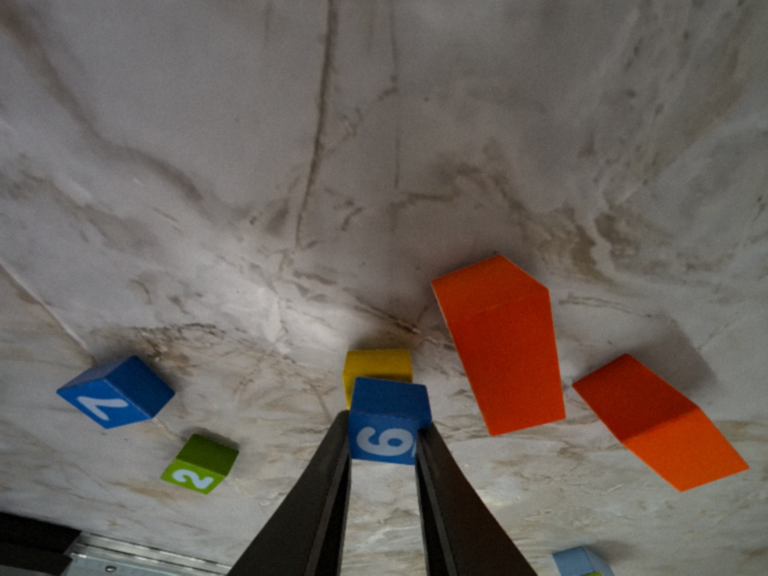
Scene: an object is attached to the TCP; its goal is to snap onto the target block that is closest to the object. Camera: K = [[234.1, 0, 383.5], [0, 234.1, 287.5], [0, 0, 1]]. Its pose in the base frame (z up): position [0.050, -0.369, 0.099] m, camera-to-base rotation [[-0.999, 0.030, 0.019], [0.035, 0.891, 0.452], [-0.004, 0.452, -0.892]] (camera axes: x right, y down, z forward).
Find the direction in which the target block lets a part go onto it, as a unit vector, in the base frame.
[0.00, 0.00, -1.00]
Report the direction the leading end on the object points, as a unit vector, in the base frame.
[-0.01, 0.02, -1.00]
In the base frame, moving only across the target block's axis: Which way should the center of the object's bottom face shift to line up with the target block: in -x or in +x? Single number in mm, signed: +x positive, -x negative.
3.1
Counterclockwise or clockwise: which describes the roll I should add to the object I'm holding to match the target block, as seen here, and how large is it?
Counterclockwise, 11°.
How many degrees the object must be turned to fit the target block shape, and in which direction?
11° counterclockwise
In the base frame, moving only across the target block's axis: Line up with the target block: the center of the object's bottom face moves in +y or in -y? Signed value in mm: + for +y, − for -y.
1.5
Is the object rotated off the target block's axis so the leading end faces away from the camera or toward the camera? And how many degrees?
away, 1°
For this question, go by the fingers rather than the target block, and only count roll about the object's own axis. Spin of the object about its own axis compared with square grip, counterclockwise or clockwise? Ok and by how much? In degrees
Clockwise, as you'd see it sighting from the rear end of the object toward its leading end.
clockwise, 9°
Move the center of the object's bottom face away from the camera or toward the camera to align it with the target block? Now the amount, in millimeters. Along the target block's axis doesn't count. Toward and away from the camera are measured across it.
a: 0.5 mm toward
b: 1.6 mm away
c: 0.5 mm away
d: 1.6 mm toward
b
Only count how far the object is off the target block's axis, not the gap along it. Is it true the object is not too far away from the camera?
Yes
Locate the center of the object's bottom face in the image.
(385, 403)
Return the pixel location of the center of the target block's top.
(378, 398)
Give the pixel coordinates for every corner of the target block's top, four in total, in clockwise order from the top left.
(341, 375), (413, 374), (411, 419), (348, 420)
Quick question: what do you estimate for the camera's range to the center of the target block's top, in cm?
11.0 cm
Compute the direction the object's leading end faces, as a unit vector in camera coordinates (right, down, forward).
[0.02, -0.43, 0.90]
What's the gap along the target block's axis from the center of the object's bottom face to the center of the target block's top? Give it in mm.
3.4 mm
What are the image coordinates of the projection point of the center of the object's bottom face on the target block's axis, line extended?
(378, 406)
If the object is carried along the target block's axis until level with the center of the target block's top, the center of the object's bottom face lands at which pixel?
(385, 396)
